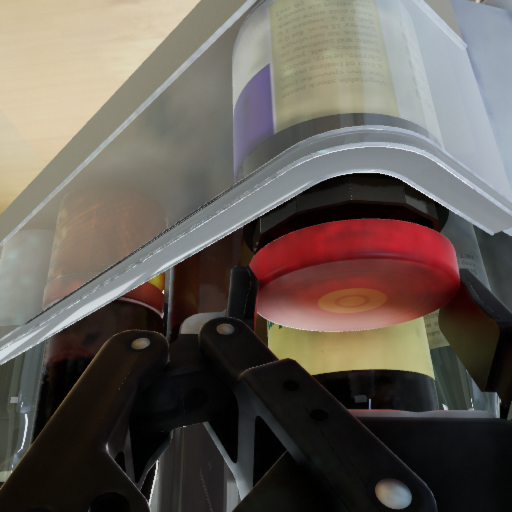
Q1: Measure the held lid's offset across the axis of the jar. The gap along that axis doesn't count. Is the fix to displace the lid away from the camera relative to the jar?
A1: No
